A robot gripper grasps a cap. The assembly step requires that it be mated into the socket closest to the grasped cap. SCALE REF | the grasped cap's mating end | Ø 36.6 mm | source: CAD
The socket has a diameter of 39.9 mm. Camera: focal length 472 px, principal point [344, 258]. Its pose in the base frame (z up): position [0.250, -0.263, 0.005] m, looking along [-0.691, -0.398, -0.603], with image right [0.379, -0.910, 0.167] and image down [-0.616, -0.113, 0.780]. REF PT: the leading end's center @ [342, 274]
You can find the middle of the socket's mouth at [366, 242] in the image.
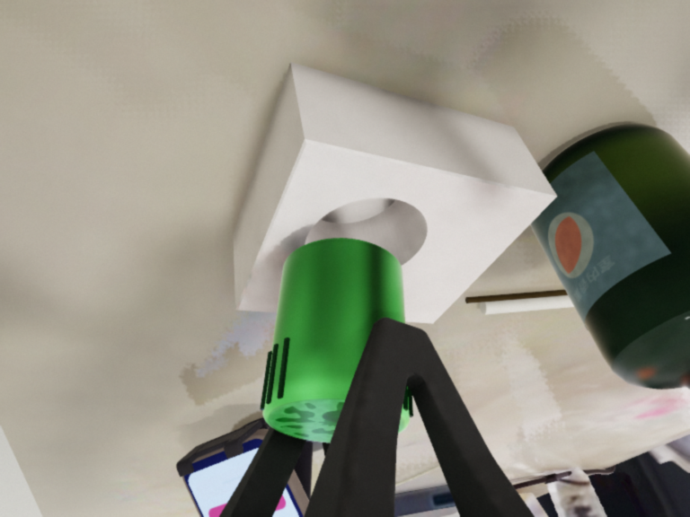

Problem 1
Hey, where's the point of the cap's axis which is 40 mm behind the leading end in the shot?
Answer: [337, 403]

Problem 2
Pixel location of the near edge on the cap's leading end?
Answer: [332, 236]

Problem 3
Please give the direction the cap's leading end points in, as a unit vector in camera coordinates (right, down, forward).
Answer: [0.03, -0.80, 0.60]

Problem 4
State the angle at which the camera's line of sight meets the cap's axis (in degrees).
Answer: 55.2°

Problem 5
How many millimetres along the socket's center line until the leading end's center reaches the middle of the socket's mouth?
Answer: 11 mm

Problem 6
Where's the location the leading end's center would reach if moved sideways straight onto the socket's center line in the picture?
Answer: [373, 269]

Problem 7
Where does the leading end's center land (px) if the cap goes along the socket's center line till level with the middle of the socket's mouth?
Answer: [337, 248]

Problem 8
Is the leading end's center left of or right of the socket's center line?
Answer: Left

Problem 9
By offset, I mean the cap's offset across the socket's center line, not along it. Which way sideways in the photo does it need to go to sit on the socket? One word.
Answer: right

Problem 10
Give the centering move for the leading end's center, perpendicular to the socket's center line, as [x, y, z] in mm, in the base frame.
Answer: [4.3, -8.5, 0.0]

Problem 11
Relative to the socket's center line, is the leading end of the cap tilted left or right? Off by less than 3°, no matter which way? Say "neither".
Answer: Right

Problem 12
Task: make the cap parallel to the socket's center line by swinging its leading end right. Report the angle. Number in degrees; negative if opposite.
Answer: -11.6

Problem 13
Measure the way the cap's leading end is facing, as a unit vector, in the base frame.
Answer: [0.09, -0.18, -0.98]

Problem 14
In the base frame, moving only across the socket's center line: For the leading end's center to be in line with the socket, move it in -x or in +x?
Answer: +x
